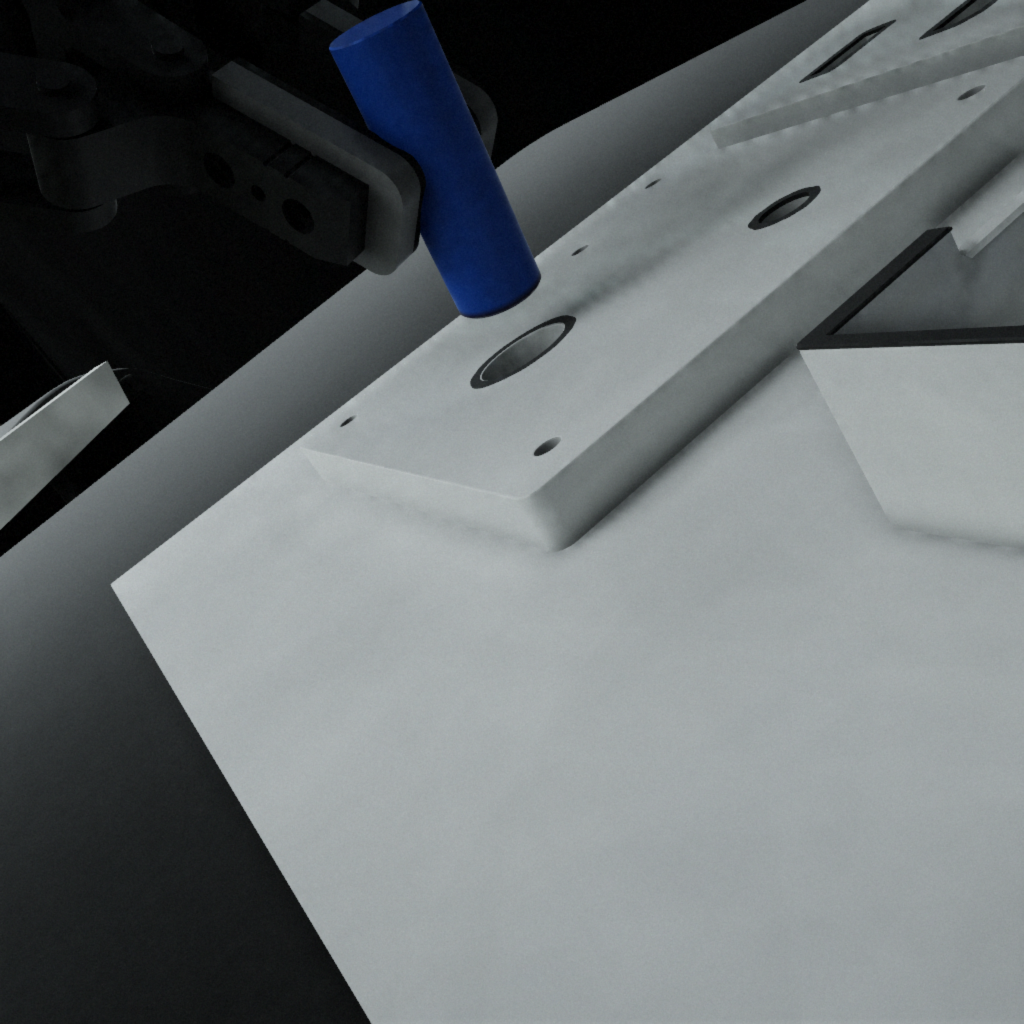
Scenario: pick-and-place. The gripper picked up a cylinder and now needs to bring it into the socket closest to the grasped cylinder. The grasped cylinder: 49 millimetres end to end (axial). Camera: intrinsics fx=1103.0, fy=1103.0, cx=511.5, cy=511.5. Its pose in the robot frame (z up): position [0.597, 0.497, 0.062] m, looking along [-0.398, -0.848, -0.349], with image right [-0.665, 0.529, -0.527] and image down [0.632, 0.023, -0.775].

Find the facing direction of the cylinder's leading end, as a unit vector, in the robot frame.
[0.00, -0.23, -0.97]
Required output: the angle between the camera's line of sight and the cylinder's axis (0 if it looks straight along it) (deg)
68
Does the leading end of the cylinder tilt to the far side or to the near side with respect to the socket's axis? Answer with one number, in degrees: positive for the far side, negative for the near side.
12
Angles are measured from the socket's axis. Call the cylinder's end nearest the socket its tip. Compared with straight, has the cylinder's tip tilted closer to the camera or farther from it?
Farther from the camera.
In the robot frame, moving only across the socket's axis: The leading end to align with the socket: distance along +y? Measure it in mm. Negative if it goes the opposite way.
5
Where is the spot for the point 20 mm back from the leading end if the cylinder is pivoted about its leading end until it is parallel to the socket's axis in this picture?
x=438, y=196
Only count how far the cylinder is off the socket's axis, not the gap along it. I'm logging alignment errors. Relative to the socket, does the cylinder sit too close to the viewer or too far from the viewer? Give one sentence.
It sits too far from the viewer.
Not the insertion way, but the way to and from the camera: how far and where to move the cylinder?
7 mm closer to the camera
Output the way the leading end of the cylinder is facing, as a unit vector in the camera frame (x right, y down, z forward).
[0.39, 0.75, 0.54]
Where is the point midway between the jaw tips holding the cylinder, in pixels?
x=409, y=171
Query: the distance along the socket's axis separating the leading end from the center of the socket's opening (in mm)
9
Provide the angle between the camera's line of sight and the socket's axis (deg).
76
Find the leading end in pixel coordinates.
x=500, y=294
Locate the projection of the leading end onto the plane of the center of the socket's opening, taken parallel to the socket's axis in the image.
x=527, y=336
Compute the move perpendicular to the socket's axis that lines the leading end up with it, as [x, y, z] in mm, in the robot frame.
[5.5, 5.1, 0.0]
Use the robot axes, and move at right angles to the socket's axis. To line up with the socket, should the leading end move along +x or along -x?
+x
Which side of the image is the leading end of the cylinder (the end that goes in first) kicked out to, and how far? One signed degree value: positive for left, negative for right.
7°
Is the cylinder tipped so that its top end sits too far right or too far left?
right
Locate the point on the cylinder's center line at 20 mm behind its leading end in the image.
x=453, y=193
